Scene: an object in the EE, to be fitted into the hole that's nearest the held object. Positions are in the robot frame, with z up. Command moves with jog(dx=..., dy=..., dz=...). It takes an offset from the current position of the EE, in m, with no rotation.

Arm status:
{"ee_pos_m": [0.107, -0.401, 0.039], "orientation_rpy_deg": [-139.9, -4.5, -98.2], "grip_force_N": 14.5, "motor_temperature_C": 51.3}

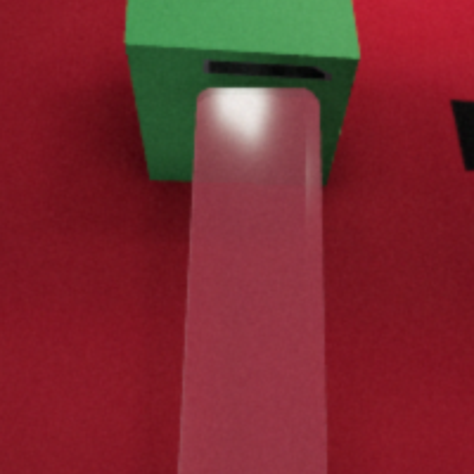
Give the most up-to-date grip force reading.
14.5 N

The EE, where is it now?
[0.107, -0.401, 0.039]

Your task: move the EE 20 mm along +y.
jog(dx=0.000, dy=0.020, dz=0.000)
